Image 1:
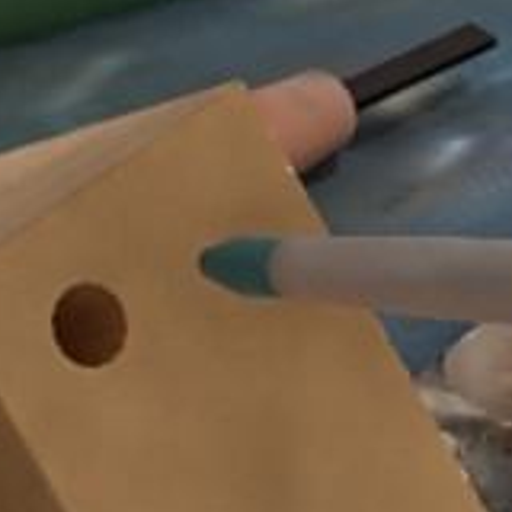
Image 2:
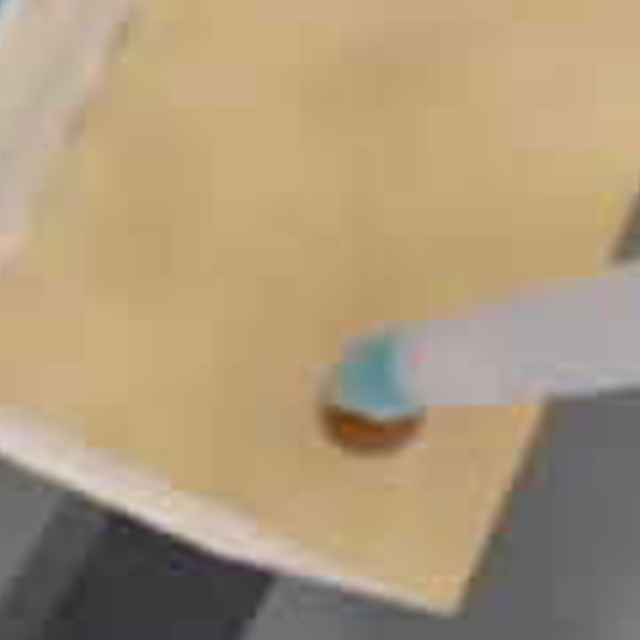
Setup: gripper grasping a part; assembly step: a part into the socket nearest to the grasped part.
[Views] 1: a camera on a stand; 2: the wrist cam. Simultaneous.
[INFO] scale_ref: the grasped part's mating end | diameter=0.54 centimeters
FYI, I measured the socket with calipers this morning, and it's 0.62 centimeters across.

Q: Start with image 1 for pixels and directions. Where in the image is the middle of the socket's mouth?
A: (89, 325)

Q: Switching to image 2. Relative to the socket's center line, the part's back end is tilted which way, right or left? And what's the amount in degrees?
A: right, 8°

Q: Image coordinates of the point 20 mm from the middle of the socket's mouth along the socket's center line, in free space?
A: (471, 407)

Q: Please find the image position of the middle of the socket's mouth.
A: (372, 400)

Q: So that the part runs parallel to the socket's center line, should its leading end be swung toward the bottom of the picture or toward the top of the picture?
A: up

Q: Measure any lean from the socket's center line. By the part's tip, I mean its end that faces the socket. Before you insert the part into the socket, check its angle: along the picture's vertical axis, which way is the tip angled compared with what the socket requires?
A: Down

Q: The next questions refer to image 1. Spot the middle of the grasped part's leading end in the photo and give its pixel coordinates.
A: (208, 262)

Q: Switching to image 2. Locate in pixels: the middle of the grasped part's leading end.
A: (340, 382)

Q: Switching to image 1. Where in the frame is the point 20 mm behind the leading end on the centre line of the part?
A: (354, 272)

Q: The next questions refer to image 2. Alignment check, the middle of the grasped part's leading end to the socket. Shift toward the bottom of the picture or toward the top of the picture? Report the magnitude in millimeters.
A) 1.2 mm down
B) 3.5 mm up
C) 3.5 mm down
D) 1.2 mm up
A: A

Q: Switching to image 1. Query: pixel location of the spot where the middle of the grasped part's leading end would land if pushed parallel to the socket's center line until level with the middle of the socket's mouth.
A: (130, 282)

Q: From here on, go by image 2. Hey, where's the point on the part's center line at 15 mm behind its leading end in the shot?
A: (454, 359)

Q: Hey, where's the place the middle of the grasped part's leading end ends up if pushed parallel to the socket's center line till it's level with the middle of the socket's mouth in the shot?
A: (290, 379)

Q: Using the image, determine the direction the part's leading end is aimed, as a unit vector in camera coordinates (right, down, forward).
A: [-0.46, 0.23, 0.86]

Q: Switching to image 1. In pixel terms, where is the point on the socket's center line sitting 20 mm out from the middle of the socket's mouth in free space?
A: (228, 291)

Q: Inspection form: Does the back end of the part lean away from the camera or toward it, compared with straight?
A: The back end leans 2° toward the camera.
